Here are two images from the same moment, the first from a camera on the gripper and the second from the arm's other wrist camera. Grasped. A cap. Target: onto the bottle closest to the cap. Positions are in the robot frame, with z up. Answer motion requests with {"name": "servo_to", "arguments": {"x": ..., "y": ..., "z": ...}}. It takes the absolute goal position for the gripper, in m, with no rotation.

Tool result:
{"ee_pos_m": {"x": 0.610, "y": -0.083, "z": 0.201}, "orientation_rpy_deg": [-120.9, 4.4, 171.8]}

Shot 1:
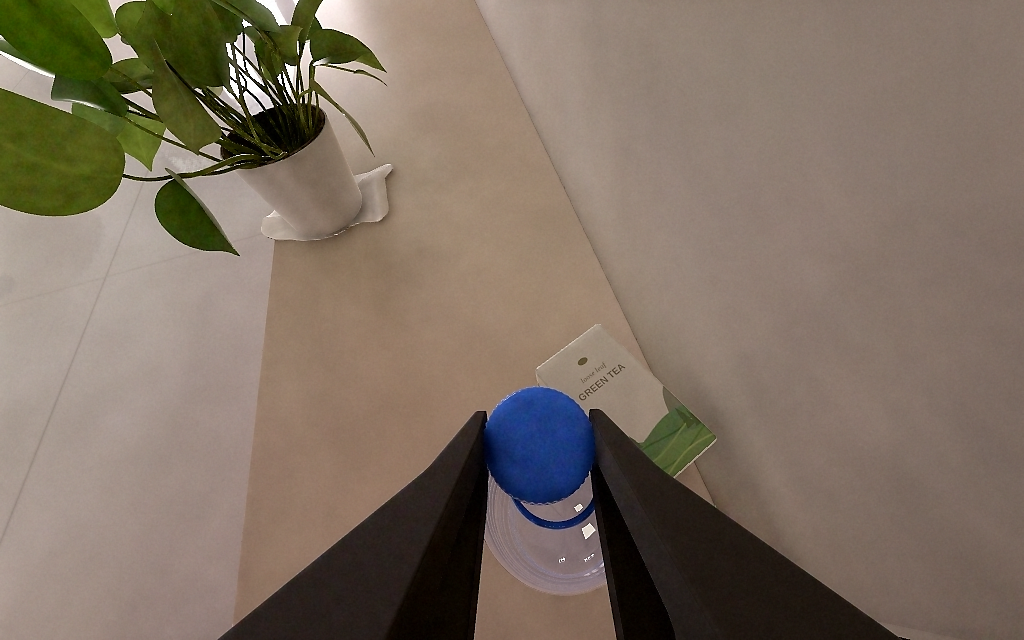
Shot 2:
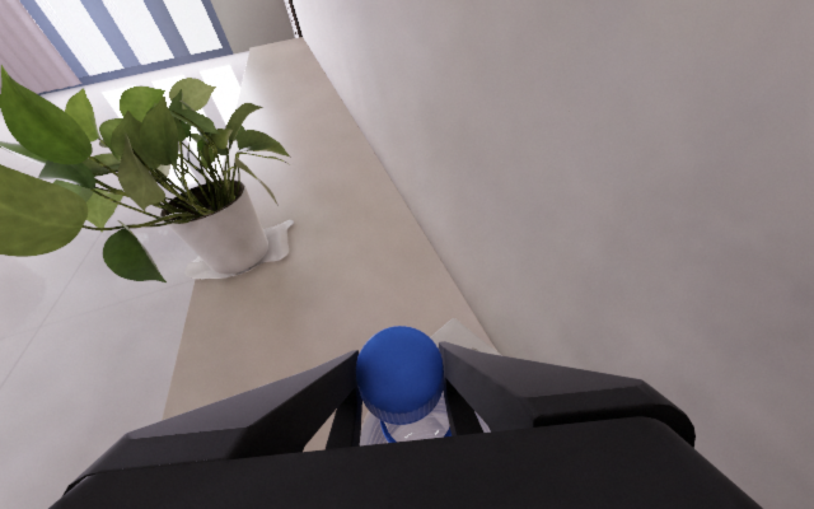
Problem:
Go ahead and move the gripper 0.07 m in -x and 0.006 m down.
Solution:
{"name": "servo_to", "arguments": {"x": 0.540, "y": -0.083, "z": 0.195}}
